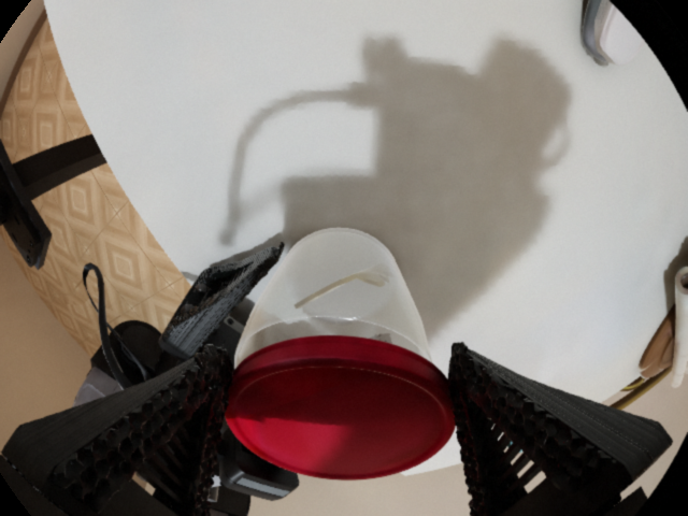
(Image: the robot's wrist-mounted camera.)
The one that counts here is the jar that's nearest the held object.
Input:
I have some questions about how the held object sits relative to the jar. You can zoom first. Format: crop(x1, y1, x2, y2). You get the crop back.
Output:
crop(90, 136, 470, 516)
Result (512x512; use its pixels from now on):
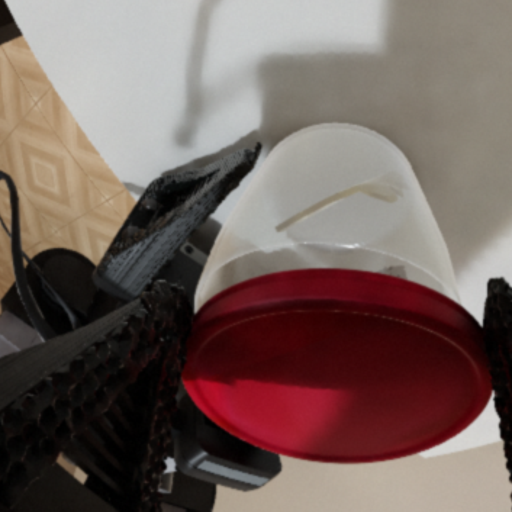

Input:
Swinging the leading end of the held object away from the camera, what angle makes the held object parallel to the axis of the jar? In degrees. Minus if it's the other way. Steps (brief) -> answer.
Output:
If it were straight, the held object would be seen about 65° from end-on
It's seen about 56° from end-on
Its back end leans 65 - 56 = 9° closer to the camera, so its leading end points farther from the camera
So: -9

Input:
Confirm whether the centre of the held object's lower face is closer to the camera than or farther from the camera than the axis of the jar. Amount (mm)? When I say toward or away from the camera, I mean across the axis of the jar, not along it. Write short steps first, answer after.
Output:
Leading end at (336, 383), jar at (326, 338)
Gap along the axis ≈ 15.0 mm
Pushed straight on, it lands at (338, 345)
Its miss has a component of 6.3 px farther from the camera
Scale that way ≈ 1.49 px/mm
Offset = 6.3 / 1.49 = 4.2 mm
So: 4.2 mm farther

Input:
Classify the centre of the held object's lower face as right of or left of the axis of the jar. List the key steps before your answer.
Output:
Leading end at (336, 383), jar at (326, 338)
Gap along the axis ≈ 15.0 mm
Pushed straight on, it lands at (338, 345)
Its miss has a component of 12.2 px right
Scale that way ≈ 2.95 px/mm
Offset = 12.2 / 2.95 = 4.1 mm
So: right

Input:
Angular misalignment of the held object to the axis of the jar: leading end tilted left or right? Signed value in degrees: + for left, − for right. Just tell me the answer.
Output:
-1

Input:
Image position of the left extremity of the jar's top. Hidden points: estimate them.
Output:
(196, 323)

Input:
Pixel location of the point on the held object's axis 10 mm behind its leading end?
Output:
(334, 408)

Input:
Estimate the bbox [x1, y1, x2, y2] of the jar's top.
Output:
[193, 242, 463, 391]

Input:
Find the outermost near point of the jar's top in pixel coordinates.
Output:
(330, 240)

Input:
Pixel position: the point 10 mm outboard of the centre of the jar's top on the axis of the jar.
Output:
(324, 363)

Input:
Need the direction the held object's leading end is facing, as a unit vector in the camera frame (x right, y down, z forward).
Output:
[0.05, -0.39, 0.92]

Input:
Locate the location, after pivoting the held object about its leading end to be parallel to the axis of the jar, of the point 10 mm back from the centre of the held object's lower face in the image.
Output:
(334, 410)
